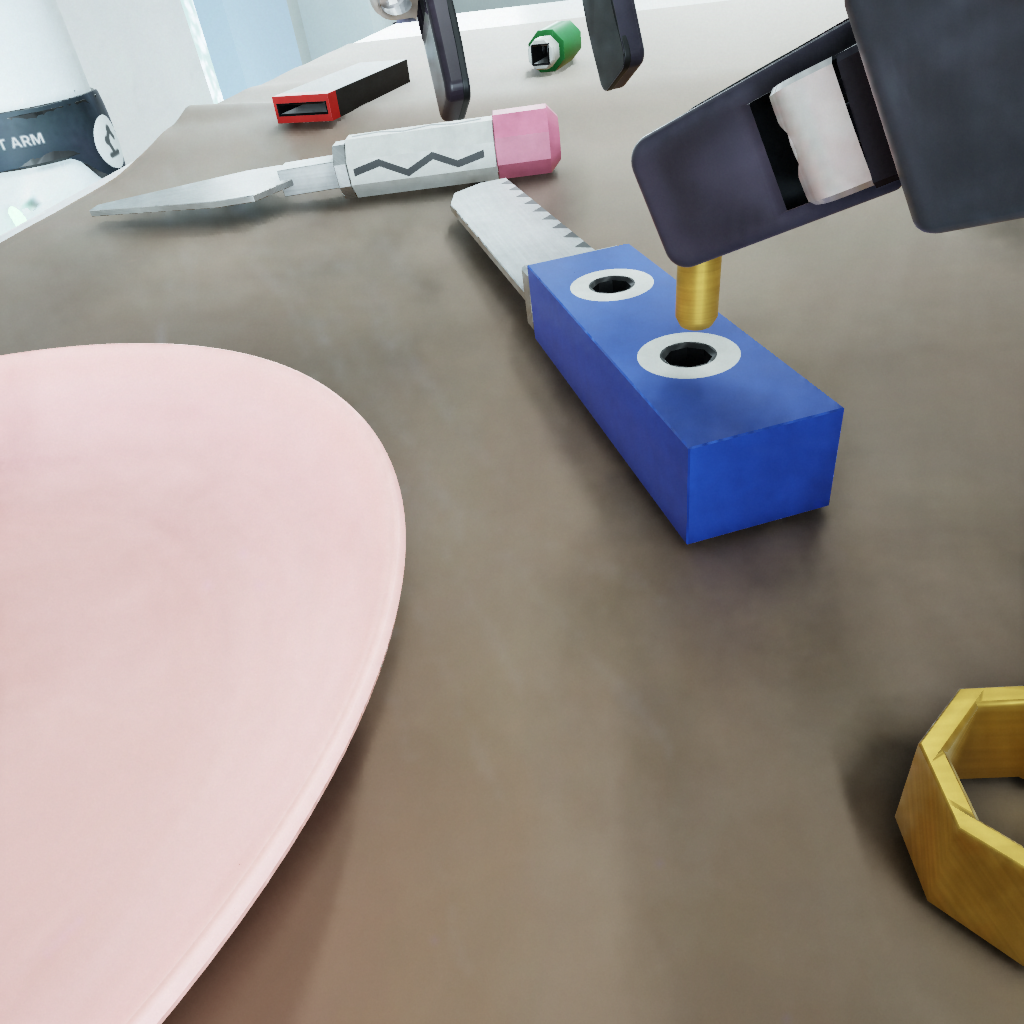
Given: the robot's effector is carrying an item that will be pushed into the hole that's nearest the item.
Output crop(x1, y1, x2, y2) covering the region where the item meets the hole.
crop(600, 230, 810, 440)
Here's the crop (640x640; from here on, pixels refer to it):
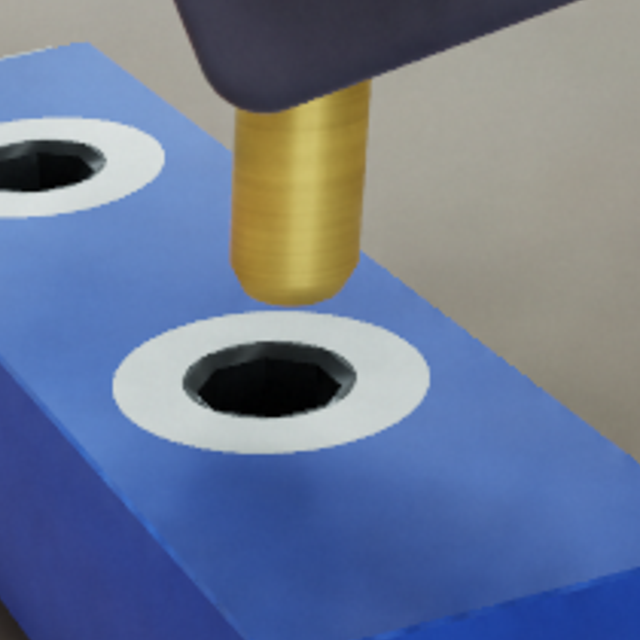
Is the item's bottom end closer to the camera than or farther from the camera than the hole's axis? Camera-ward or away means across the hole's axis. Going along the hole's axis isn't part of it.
Closer
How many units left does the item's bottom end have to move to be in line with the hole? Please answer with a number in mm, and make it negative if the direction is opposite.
+1
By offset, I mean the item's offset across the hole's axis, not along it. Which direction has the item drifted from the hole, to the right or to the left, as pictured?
It has drifted to the right.
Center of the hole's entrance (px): (267, 379)
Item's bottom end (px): (292, 288)
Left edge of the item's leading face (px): (232, 289)
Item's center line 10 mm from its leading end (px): (300, 134)
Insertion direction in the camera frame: [0.12, 0.79, 0.60]
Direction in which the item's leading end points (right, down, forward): [0.10, 0.79, 0.61]
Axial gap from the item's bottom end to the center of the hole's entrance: 9 mm
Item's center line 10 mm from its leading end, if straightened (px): (296, 135)
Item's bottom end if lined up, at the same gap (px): (270, 249)
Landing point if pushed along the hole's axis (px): (288, 421)
